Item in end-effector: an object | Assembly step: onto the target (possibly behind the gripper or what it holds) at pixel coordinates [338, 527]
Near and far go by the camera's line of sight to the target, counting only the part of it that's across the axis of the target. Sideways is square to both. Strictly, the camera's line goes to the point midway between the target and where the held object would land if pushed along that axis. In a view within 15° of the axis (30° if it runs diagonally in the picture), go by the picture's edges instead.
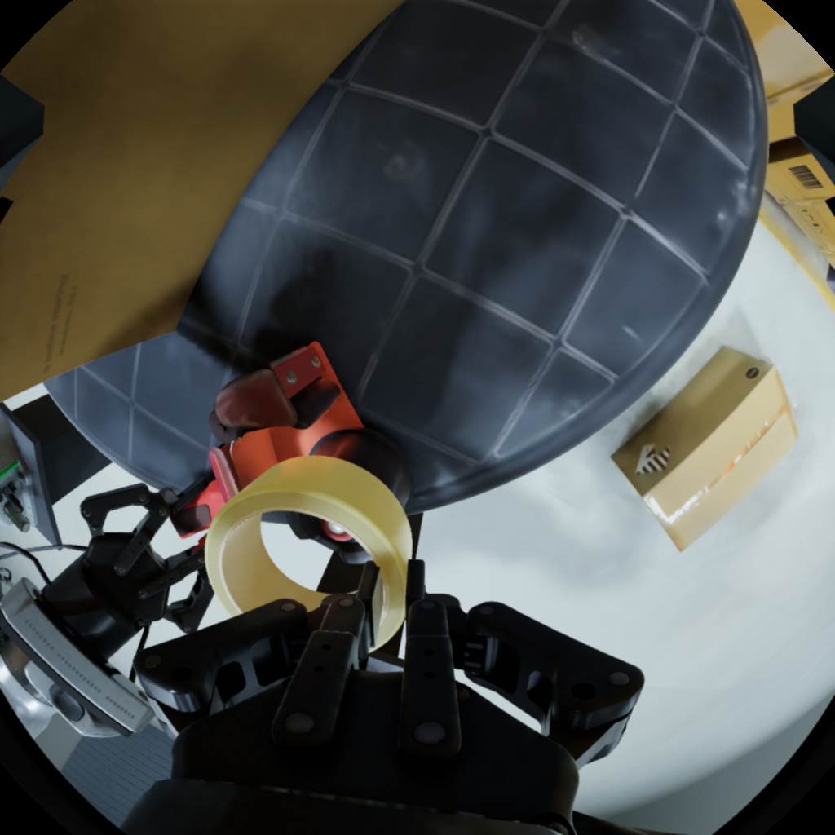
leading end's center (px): [323, 539]
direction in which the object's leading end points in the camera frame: [0.01, -0.16, 0.99]
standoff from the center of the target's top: 1.72 cm
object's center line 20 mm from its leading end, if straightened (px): [312, 562]
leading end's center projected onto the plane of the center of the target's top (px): [333, 521]

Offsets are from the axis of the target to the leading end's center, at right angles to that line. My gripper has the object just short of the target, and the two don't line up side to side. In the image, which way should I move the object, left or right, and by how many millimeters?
Right, 4.6 mm

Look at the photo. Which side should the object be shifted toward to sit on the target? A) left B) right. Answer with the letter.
B

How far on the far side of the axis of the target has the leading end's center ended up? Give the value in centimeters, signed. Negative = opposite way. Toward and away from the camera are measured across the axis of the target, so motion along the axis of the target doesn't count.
-0.26

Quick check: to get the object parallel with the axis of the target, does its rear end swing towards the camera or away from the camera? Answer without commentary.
away

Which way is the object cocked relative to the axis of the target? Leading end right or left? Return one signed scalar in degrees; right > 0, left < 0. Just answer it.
-0.1

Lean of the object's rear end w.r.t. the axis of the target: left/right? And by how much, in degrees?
right, 0.1°
